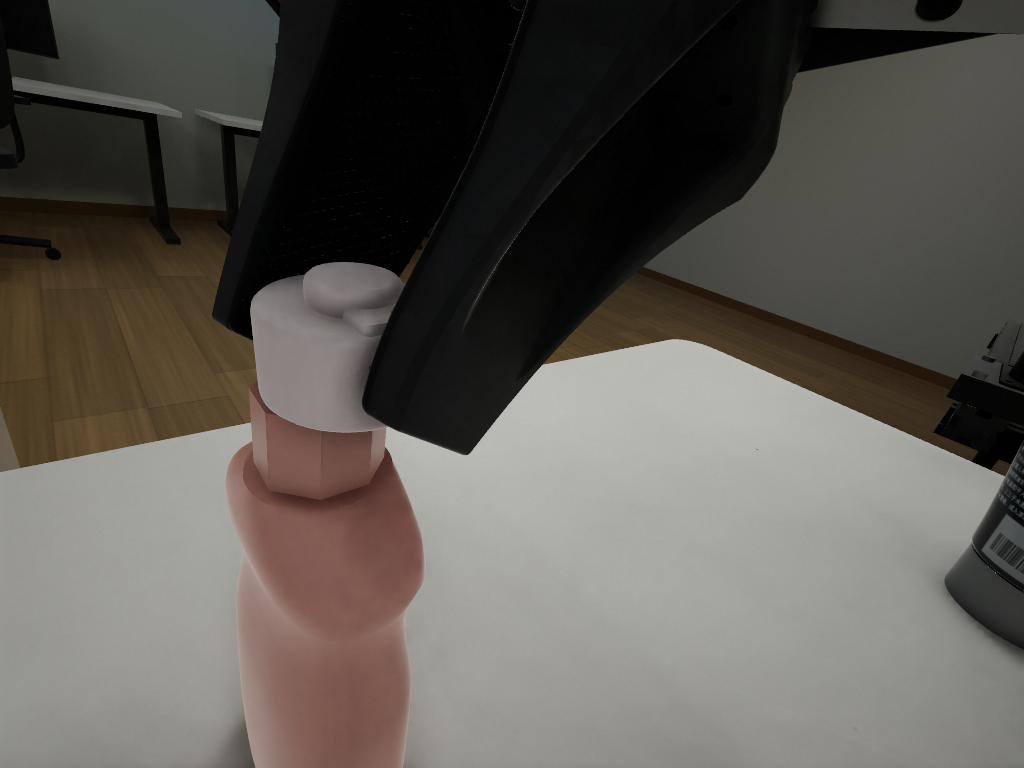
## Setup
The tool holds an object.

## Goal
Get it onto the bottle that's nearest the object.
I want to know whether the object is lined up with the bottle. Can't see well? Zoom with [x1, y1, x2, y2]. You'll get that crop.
[180, 190, 510, 520]
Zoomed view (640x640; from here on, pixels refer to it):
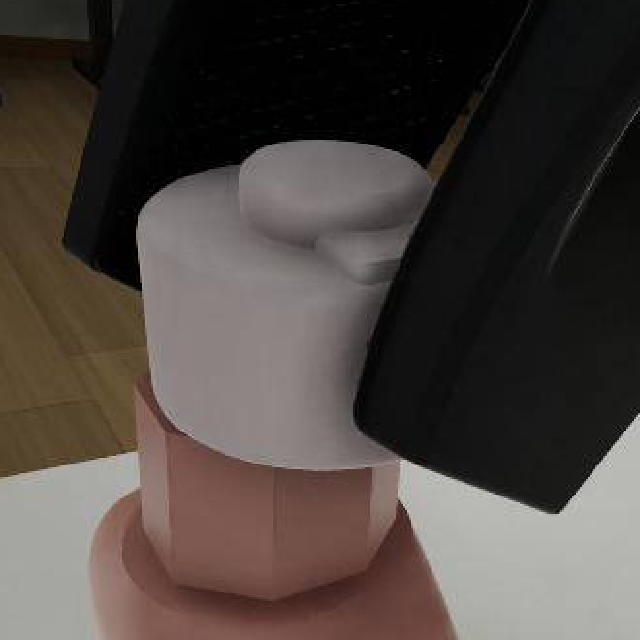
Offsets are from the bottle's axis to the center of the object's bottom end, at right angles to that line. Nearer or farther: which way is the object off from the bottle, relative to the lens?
Nearer
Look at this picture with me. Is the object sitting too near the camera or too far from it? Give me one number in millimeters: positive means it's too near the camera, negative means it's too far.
+1.5 mm
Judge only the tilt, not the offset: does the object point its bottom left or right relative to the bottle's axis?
right
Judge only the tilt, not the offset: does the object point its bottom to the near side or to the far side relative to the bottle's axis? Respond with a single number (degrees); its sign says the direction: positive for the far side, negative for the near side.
+2
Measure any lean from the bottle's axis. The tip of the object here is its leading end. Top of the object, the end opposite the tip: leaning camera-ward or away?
Camera-ward
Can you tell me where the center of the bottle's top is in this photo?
x=274, y=384
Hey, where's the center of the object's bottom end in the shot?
x=332, y=383
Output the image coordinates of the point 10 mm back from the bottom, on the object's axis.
x=332, y=269
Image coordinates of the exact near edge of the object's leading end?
x=334, y=478
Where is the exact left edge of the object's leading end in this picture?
x=155, y=385
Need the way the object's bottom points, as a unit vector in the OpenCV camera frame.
[-0.16, 0.86, 0.48]
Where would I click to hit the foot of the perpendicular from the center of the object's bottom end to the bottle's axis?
x=274, y=373
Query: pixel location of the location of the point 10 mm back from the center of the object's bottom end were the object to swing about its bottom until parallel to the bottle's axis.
x=337, y=267
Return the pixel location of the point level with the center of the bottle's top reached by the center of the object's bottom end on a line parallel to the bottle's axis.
x=331, y=394
